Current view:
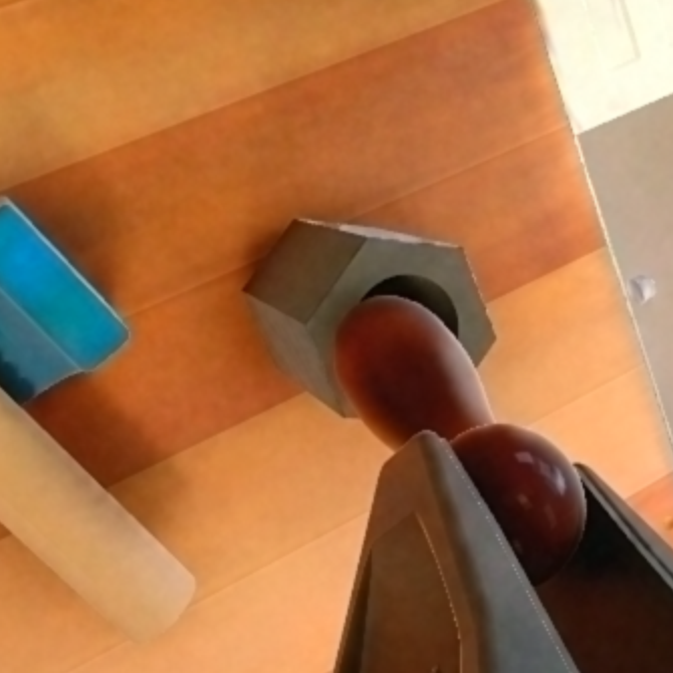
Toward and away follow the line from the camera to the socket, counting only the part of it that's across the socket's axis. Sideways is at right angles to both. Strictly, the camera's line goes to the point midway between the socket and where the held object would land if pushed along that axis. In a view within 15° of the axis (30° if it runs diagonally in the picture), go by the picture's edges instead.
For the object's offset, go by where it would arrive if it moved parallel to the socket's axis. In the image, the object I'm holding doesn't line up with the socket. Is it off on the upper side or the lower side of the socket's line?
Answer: lower
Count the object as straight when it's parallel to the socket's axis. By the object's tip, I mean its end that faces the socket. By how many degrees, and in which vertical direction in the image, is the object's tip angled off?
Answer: 9.3° up
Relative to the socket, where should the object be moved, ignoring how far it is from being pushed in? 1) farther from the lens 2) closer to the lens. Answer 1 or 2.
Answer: 1
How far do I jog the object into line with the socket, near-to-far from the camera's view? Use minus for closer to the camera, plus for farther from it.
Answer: +4.4 mm
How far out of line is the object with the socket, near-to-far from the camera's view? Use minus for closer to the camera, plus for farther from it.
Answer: -4.4 mm
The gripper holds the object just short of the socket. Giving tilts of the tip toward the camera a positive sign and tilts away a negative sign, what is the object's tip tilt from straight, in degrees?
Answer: -4.1°
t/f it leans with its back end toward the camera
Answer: true
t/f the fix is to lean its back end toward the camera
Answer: false
